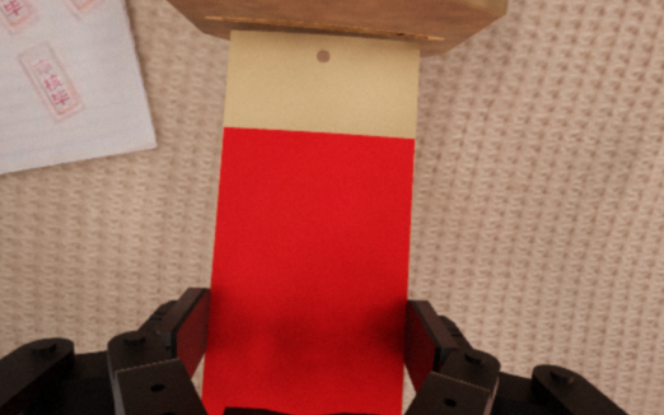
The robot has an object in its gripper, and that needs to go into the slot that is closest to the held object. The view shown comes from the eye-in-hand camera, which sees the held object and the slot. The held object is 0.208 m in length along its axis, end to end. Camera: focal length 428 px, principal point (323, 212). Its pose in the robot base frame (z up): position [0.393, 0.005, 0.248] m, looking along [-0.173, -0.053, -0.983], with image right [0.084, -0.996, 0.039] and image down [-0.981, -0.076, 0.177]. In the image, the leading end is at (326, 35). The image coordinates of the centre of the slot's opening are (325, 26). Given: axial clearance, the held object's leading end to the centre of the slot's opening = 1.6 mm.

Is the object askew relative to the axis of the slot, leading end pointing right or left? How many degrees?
left, 1 degree

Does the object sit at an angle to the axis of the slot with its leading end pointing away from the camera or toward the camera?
away

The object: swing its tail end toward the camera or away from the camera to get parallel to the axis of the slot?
away

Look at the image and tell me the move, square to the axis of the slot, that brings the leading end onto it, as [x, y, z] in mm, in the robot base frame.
[0.0, 0.7, 5.4]

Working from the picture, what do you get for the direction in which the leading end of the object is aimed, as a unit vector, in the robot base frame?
[0.97, 0.01, -0.24]

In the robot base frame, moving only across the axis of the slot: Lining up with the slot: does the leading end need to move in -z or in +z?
+z

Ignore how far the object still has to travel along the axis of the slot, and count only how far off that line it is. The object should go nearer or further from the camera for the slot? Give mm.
Nearer, 5 mm.

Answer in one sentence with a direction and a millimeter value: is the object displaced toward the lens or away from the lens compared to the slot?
It is displaced 5 mm away from the lens.
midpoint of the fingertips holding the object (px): (307, 319)
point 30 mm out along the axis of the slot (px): (318, 113)
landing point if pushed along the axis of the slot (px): (326, 30)
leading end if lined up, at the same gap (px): (325, 31)
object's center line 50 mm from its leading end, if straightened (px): (315, 171)
